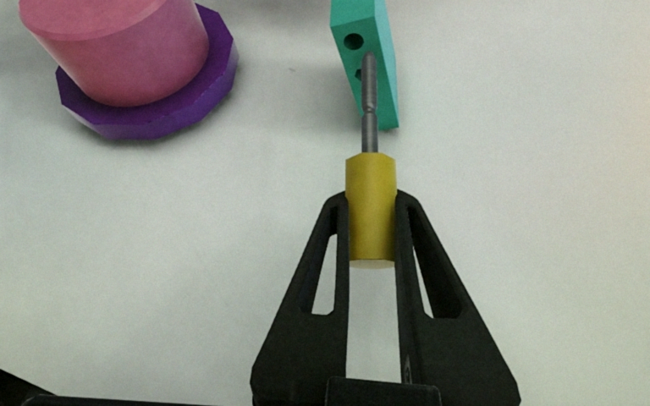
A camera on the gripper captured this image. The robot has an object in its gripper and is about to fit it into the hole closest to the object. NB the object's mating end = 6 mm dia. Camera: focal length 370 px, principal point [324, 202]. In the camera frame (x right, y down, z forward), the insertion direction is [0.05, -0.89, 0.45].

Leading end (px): [368, 53]
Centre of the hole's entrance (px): [353, 41]
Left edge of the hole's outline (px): [343, 42]
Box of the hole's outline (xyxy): [343, 33, 363, 50]
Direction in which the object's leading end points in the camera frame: [0.03, -0.94, 0.33]
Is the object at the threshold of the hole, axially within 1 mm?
No
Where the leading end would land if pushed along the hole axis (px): [368, 40]
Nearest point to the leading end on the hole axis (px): [353, 54]
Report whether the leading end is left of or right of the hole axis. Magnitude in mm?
6.0 mm right
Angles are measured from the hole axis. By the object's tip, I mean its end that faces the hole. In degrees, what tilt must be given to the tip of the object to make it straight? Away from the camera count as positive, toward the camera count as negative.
+7°
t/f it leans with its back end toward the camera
false
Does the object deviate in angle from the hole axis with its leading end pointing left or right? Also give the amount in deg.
0°
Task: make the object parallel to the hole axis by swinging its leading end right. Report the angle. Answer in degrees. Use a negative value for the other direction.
0
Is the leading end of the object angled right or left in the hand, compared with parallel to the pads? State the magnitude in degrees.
1° left
